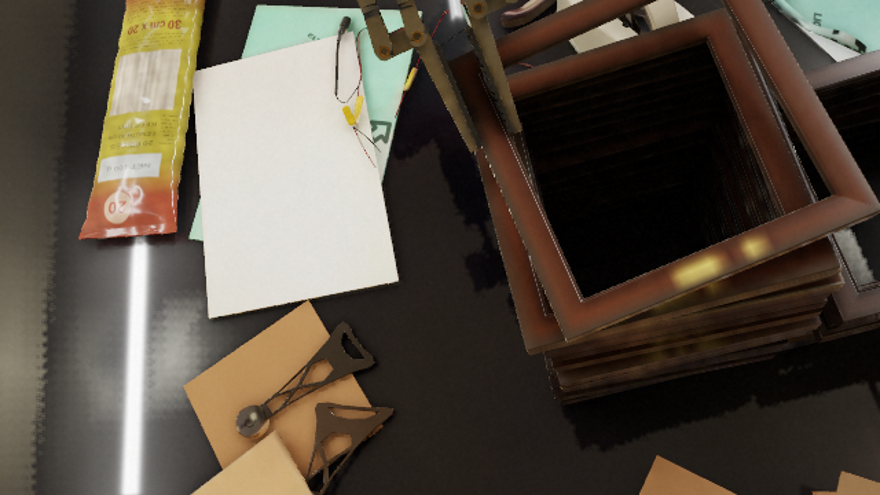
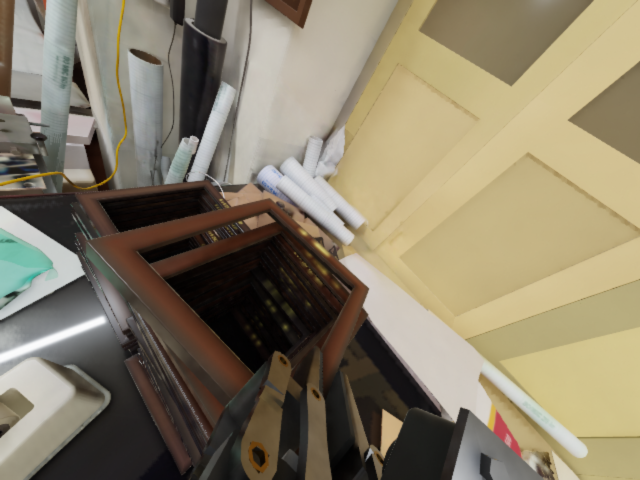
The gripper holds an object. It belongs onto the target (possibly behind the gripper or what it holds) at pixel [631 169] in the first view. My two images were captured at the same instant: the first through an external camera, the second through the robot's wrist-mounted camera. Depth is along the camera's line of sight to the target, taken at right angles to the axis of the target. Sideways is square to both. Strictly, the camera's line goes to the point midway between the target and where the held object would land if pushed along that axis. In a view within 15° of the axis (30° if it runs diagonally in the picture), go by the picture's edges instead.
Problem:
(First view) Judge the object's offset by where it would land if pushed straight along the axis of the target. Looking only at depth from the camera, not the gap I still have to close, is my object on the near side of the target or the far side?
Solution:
It's on the far side.

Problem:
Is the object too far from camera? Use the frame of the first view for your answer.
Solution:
Yes

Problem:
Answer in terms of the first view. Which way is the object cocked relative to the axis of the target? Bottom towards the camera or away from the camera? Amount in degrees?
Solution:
8° away

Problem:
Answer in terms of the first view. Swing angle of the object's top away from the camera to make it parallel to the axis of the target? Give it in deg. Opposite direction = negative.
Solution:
8

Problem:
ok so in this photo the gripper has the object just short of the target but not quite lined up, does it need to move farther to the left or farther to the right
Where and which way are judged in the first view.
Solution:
farther to the left

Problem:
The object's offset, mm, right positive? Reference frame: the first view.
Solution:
9 mm

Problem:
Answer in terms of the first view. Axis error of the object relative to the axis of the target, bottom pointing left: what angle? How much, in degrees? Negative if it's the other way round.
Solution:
3

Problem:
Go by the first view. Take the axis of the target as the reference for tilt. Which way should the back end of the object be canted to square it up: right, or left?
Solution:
It should be canted left.

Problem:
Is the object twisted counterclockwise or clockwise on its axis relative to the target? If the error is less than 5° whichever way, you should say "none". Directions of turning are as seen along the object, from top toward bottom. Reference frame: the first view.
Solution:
counterclockwise

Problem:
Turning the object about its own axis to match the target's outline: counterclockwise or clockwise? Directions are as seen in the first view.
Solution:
clockwise

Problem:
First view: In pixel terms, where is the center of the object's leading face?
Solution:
(646, 139)

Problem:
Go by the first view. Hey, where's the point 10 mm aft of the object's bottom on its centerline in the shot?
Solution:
(648, 133)

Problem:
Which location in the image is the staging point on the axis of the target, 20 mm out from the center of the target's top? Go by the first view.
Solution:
(631, 154)

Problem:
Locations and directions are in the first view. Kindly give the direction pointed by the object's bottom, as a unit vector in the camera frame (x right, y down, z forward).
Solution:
[0.18, 0.22, 0.96]

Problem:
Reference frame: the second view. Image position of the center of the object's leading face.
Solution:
(271, 282)

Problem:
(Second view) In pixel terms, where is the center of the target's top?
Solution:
(273, 298)

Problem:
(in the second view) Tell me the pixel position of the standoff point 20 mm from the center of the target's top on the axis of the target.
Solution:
(280, 289)

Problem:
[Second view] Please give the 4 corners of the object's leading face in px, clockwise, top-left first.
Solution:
(85, 255), (265, 205), (362, 294), (285, 474)

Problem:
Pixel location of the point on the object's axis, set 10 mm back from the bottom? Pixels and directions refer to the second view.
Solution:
(275, 275)

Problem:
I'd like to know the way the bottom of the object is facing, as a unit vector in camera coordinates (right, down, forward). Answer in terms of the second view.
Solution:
[-0.54, 0.67, 0.51]

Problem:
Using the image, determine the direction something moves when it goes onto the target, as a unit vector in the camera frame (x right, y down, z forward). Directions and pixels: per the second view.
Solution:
[-0.47, 0.62, 0.63]

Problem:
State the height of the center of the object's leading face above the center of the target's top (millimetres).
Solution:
23

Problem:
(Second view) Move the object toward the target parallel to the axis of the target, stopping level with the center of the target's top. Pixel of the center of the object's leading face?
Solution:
(263, 293)

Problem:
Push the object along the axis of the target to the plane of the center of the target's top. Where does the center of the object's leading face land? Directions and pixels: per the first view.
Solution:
(645, 157)

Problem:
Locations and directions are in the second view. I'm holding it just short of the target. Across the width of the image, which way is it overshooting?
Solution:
To the left.
